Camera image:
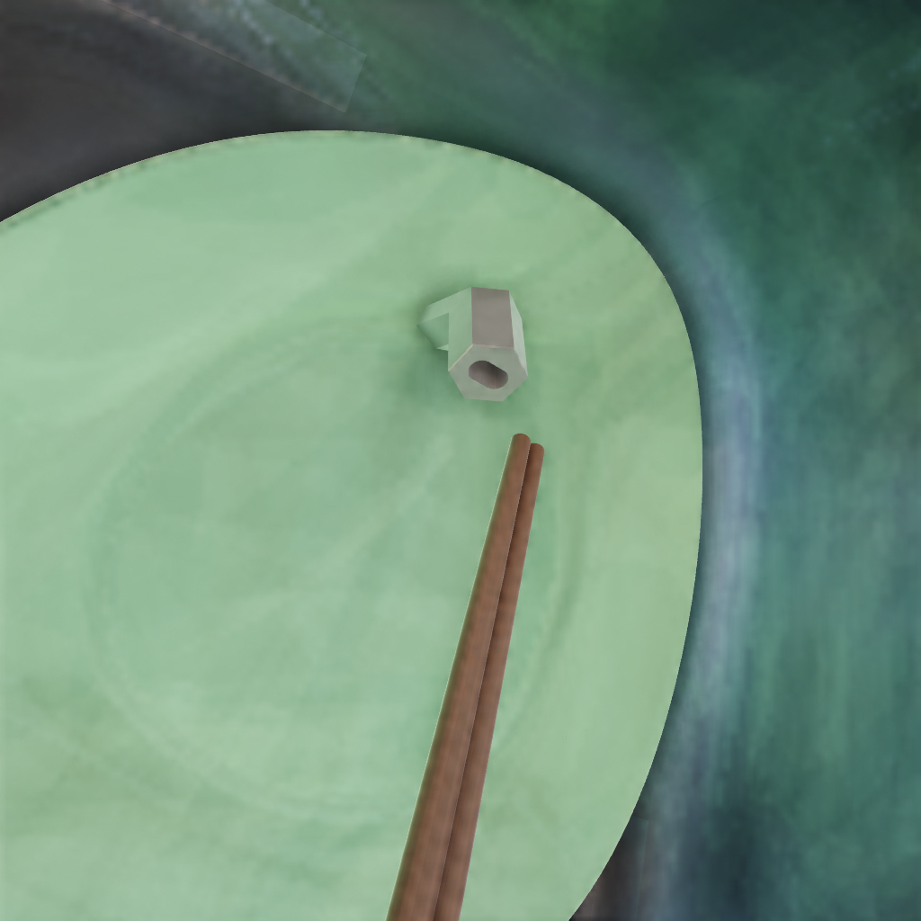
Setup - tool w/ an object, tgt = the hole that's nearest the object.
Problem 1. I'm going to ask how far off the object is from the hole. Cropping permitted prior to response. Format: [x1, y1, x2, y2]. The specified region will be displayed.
[370, 240, 690, 560]
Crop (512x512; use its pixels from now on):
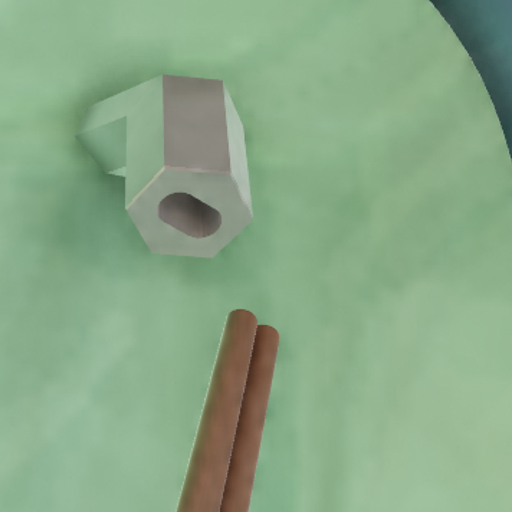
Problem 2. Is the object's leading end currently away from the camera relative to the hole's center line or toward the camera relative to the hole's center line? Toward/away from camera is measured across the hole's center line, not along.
Toward
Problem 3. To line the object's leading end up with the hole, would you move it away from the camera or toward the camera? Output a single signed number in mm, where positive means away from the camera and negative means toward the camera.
+2.3
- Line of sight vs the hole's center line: 41°
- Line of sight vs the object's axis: 50°
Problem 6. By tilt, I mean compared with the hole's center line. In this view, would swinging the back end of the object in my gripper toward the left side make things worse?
Yes
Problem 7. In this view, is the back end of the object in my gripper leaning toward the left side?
Yes
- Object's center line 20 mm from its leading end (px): (225, 454)
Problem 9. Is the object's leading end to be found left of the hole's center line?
No
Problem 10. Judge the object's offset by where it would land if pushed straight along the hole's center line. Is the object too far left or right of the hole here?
right
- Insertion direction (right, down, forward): [0.00, -0.75, 0.66]
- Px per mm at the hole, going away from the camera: 5.2
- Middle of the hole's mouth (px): (189, 215)
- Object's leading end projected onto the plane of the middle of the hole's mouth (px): (241, 199)
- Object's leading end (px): (254, 324)
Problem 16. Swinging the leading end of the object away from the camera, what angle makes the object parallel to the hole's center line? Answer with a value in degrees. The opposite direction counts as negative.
+2
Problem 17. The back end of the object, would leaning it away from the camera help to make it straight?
No
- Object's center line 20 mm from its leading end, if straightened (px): (266, 453)
